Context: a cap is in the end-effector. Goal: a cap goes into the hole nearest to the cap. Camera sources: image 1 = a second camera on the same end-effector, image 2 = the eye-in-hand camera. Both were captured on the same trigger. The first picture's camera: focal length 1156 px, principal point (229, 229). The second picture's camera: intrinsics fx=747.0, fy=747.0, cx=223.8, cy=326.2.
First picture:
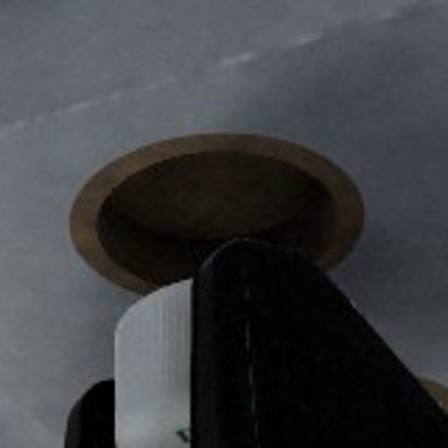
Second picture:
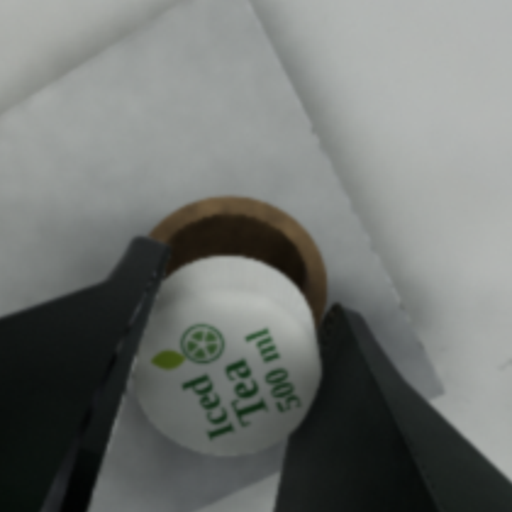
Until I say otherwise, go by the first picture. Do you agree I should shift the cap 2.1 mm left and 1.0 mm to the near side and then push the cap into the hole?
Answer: Yes. It's already straight, so go ahead.
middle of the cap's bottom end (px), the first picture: (240, 336)
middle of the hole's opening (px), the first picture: (217, 227)
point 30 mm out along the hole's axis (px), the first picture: (227, 440)
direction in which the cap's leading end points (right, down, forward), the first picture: [-0.03, -0.83, 0.55]
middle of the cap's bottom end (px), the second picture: (227, 338)
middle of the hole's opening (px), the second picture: (228, 293)
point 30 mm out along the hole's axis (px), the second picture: (232, 363)
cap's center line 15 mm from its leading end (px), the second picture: (226, 378)
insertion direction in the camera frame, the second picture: [-0.02, -0.41, 0.91]
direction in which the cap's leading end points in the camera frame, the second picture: [0.01, -0.40, 0.92]
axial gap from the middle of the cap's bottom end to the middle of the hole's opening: 15.8 mm
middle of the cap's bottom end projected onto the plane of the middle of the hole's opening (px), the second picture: (225, 304)
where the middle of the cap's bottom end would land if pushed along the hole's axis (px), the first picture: (234, 231)
